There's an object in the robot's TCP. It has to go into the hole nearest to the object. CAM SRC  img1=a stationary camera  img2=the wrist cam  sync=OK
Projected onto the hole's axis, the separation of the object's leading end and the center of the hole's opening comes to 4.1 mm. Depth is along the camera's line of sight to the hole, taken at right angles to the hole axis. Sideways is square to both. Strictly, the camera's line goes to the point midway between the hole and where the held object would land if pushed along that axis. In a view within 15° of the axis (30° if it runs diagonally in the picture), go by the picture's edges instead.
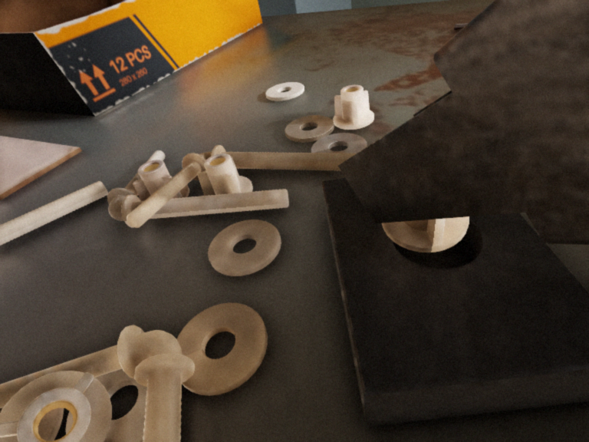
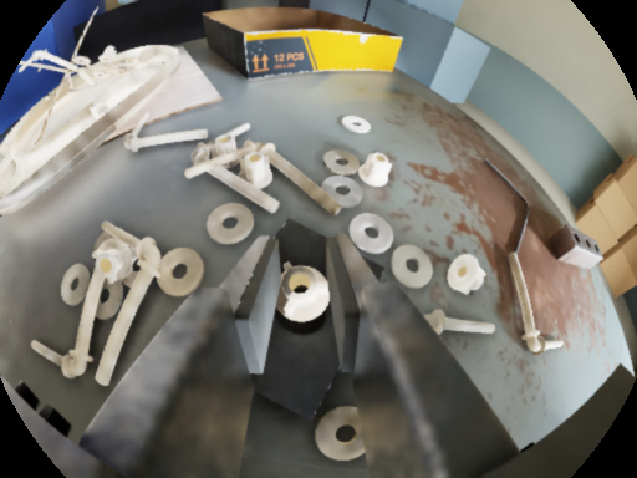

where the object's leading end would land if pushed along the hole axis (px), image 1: (422, 229)
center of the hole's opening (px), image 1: (435, 236)
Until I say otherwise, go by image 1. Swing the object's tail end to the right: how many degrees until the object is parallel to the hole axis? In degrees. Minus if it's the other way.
-1
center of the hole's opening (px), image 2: (302, 306)
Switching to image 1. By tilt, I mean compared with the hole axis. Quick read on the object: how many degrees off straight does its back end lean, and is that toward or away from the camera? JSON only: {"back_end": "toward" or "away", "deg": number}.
{"back_end": "toward", "deg": 9}
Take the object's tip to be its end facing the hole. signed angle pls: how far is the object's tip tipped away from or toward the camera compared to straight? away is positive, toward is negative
+9°
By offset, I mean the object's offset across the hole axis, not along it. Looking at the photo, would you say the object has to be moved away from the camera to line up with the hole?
No
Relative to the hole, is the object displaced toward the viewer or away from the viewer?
Away from the viewer
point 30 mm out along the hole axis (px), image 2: (309, 281)
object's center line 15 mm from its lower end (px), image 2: (300, 285)
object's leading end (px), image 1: (423, 219)
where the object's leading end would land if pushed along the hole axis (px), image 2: (300, 296)
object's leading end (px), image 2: (301, 294)
